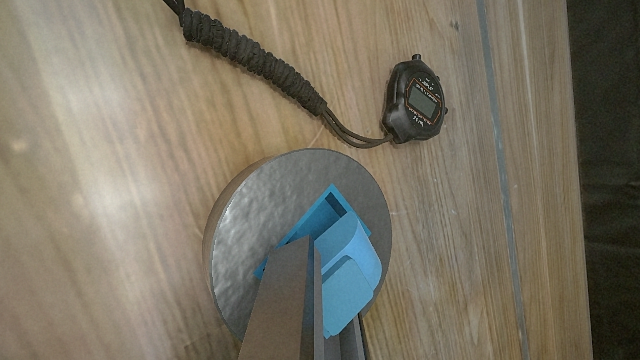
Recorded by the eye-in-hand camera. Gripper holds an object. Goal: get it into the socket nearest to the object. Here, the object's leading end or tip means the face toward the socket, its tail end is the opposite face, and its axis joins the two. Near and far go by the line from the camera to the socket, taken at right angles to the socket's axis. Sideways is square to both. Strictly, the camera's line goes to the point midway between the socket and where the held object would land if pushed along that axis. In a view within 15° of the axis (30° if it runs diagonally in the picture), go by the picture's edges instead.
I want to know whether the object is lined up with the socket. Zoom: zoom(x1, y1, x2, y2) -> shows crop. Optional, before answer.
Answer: zoom(180, 130, 410, 360)
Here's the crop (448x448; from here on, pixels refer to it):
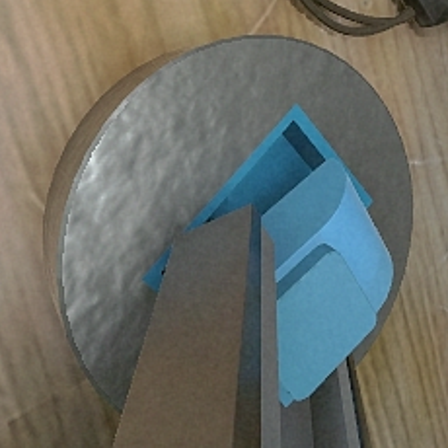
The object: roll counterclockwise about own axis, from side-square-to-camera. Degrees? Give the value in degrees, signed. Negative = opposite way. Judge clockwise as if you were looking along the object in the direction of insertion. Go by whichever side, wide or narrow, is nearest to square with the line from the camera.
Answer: -12
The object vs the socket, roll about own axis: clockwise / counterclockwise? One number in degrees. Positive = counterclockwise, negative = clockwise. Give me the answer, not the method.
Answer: -7
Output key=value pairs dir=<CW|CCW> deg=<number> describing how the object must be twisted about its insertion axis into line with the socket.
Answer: dir=CCW deg=7
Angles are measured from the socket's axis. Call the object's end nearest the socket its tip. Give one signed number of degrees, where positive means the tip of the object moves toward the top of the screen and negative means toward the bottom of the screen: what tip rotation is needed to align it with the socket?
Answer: -9
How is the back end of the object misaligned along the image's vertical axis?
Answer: Tilted down
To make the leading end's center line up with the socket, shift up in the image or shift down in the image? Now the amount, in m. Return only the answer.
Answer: up, 0.0030 m
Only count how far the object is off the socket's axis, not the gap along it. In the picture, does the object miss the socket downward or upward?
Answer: It misses downward in the picture.
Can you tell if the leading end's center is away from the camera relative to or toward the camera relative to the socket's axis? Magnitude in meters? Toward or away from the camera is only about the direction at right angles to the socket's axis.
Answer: away, 0.0030 m
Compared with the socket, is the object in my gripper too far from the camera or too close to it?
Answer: It's too far from the camera.
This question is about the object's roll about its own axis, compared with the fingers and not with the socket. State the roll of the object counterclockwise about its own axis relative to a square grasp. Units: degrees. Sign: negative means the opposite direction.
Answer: -1
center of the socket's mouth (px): (273, 234)
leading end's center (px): (290, 255)
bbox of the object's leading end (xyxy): [187, 156, 374, 357]
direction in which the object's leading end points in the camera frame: [-0.48, -0.16, 0.86]
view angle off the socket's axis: 35°
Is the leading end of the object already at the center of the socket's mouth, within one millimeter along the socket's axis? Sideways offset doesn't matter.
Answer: no
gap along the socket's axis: 0.0071 m
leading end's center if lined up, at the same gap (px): (287, 241)
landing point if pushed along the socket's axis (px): (276, 248)
